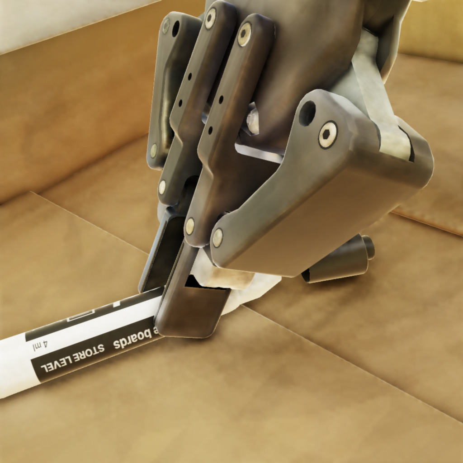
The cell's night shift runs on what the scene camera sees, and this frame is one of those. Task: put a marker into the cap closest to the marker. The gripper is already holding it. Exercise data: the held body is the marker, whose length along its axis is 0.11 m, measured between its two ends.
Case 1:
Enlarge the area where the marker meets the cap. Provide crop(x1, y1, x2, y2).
crop(240, 210, 340, 310)
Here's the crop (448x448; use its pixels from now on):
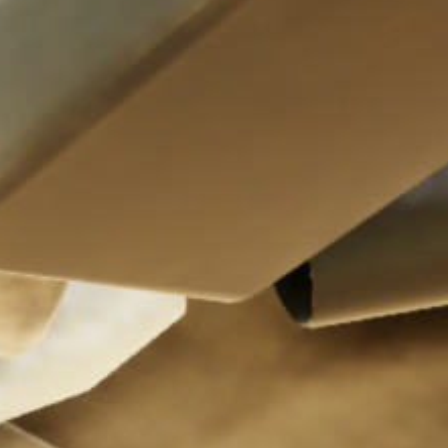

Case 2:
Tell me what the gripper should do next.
Tilt the marker's tail end 5 degrees toward the top of the picture and 6 degrees to the far side, pivoting on its leading end. Then slide it straight in.
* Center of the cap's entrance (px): (284,242)
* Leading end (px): (164,272)
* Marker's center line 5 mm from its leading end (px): (112,291)
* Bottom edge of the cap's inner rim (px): (307,325)
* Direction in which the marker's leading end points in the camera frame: [0.92, -0.30, 0.25]
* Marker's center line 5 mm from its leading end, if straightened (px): (109,286)
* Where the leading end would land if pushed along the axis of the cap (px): (285,240)
